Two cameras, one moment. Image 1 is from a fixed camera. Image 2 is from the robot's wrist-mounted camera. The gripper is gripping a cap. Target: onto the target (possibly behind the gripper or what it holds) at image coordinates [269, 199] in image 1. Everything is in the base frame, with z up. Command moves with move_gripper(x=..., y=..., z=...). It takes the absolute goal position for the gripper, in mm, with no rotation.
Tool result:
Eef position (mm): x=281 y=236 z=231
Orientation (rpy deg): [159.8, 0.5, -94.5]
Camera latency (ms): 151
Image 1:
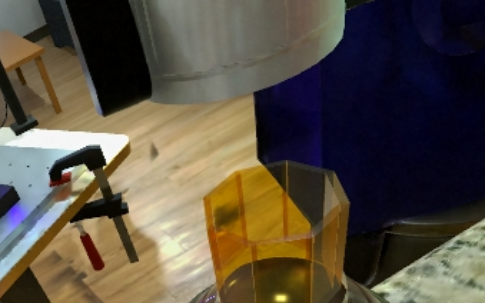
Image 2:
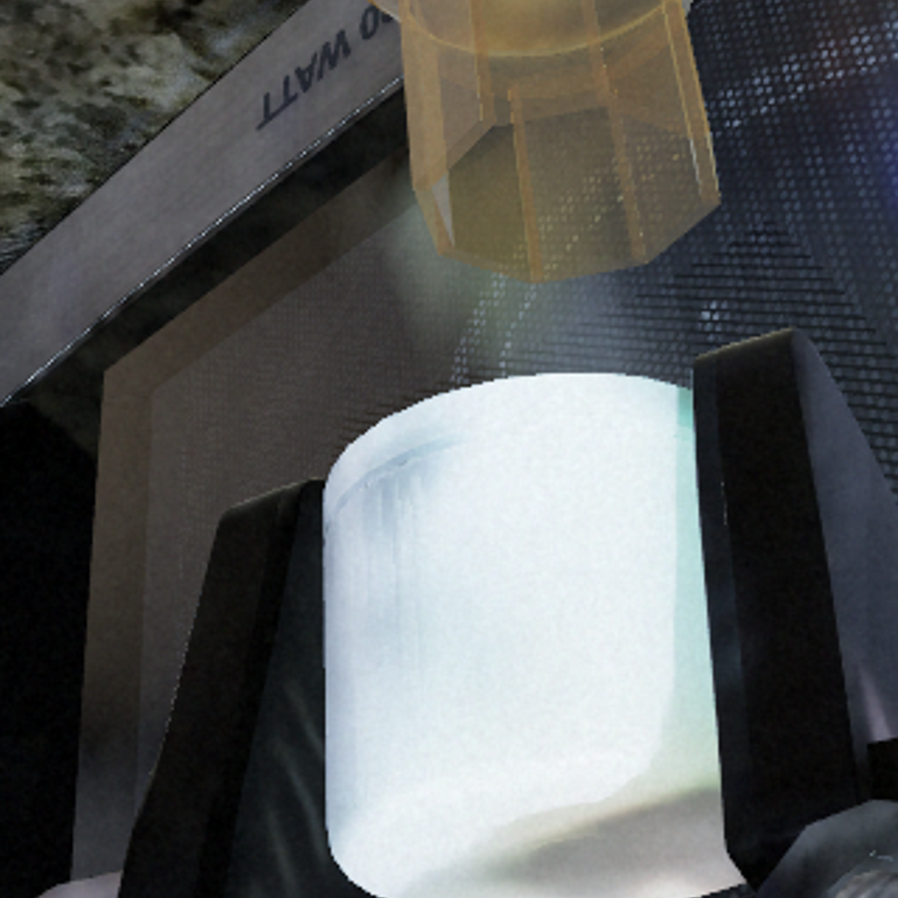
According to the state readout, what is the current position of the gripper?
x=281 y=236 z=231
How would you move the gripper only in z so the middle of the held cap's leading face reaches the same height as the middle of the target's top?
move_gripper(x=281, y=236, z=204)
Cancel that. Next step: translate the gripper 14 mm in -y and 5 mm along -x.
move_gripper(x=276, y=222, z=231)
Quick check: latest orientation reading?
[159.8, 0.5, -94.5]
